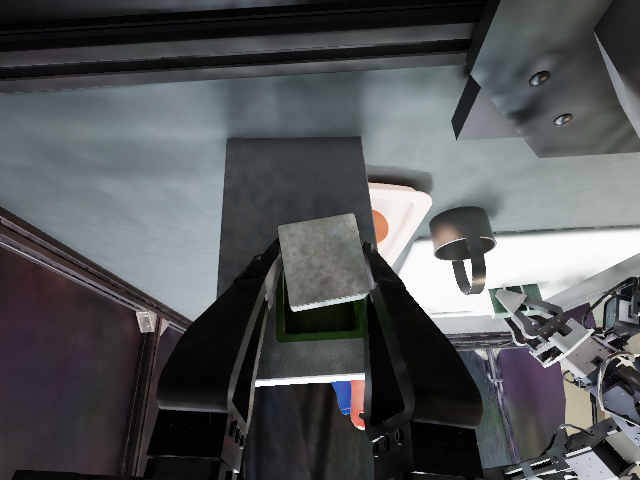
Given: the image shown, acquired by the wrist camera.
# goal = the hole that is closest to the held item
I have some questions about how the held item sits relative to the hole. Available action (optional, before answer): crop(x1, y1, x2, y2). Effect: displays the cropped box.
crop(220, 140, 430, 350)
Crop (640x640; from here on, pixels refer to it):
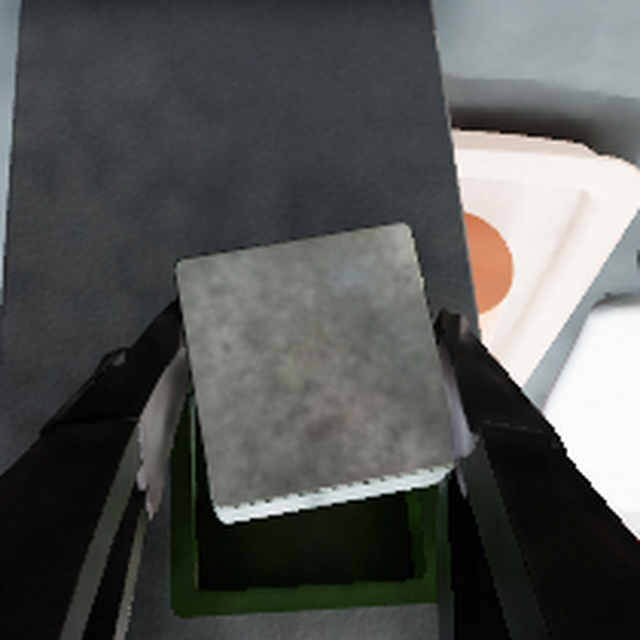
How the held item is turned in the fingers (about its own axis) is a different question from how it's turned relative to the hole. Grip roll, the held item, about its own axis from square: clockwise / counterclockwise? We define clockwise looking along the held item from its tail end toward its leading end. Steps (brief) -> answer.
Across its leading end, its midline runs from [199, 409] to [417, 370]
Square in the fingers, that would run from [198, 383] to [420, 395]
So it's rolled about 14° counterclockwise
Answer: Counterclockwise
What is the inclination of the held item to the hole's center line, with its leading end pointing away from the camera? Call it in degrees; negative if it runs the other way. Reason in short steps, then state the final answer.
If it were straight, the held item would be seen about 21° from end-on
It's seen about 12° from end-on
Its tail end leans 21 - 12 = 9° closer to the camera, so its leading end points farther from the camera
Answer: 9
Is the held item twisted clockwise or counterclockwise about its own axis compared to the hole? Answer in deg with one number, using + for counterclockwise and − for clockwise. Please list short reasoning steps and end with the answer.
Across its leading end, its midline runs from [199, 409] to [417, 370]
Matched to the hole, that would run from [198, 395] to [419, 383]
So it's rolled about 7° counterclockwise
Answer: 7
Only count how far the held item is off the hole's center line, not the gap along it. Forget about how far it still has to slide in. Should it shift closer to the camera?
Yes
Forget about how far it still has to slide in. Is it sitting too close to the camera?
No
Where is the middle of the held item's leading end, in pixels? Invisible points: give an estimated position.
[309, 389]
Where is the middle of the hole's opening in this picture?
[304, 468]
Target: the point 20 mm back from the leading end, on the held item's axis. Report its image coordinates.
[314, 361]
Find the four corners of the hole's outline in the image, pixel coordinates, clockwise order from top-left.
[189, 366], [402, 357], [427, 579], [194, 592]
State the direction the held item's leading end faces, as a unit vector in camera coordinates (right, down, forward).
[-0.03, 0.28, 0.96]
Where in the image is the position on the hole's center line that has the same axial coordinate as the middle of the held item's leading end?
[306, 452]
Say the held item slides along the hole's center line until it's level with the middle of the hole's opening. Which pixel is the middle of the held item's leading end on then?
[307, 408]
